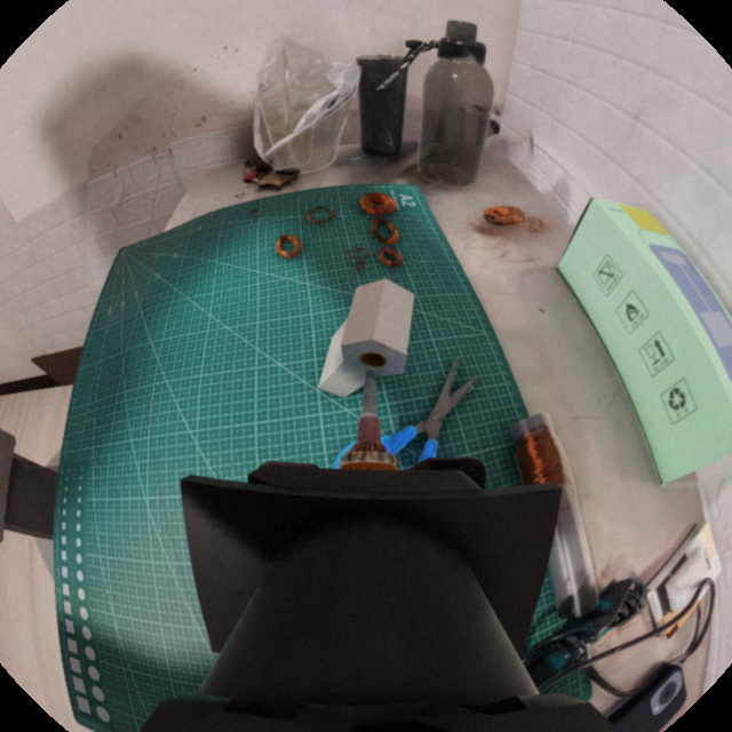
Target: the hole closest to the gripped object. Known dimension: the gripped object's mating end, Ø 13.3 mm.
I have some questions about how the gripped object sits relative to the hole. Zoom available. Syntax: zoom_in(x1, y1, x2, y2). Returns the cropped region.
zoom_in(300, 340, 420, 460)
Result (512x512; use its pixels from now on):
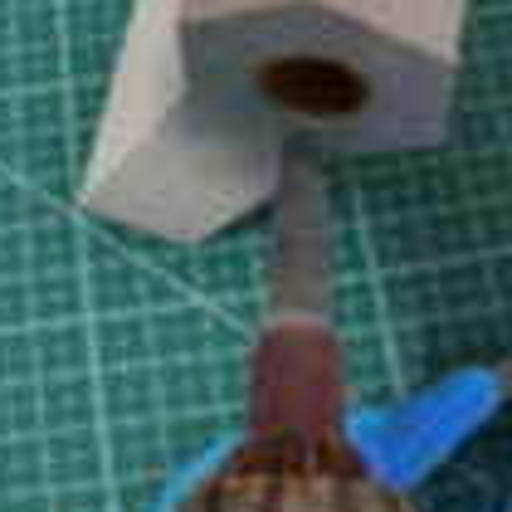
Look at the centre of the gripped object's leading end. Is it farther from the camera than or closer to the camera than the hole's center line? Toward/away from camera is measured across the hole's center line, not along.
farther
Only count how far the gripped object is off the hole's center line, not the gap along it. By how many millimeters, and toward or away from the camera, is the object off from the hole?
5.8 mm away from the camera.
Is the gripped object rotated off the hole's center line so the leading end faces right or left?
left
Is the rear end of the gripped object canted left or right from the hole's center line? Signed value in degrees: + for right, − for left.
9
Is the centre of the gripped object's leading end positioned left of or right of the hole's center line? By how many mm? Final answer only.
0.3 mm left
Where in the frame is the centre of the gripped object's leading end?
[301, 136]
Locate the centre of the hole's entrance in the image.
[313, 87]
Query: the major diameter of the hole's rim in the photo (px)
99
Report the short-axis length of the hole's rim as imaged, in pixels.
51
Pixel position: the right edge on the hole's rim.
[362, 97]
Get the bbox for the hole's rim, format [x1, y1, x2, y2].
[265, 59, 363, 113]
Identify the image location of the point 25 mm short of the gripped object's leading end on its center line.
[299, 297]
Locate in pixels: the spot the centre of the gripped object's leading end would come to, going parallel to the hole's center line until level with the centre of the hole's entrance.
[307, 106]
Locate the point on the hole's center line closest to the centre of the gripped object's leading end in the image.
[307, 117]
